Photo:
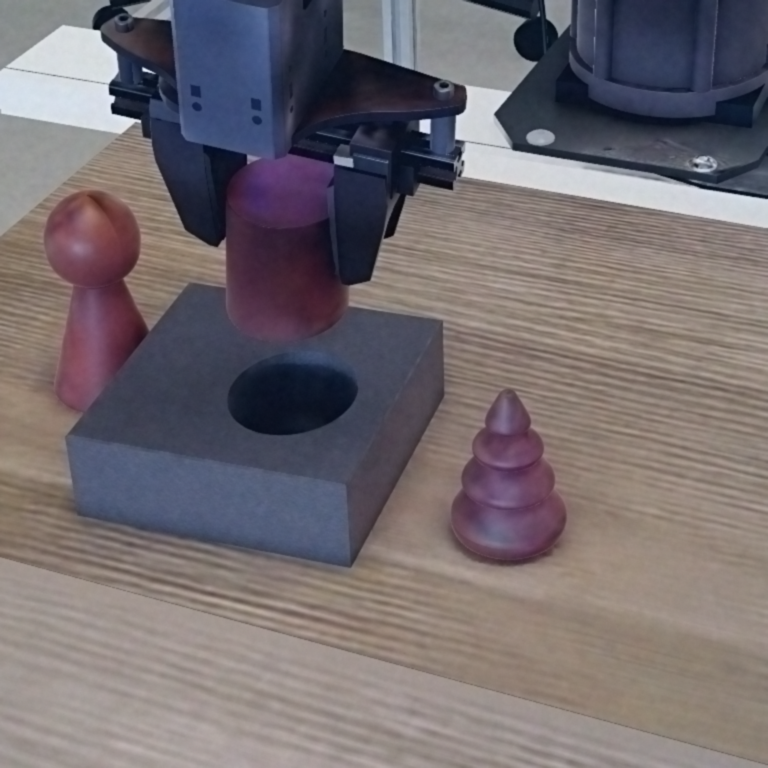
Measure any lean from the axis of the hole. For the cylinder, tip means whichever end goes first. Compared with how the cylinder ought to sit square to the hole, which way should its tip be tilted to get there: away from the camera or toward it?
Toward it
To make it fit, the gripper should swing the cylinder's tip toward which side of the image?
Right
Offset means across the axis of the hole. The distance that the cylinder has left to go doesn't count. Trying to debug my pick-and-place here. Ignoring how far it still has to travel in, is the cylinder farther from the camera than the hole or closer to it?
Closer
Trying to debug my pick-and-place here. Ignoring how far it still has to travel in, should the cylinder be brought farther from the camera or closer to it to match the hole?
Farther
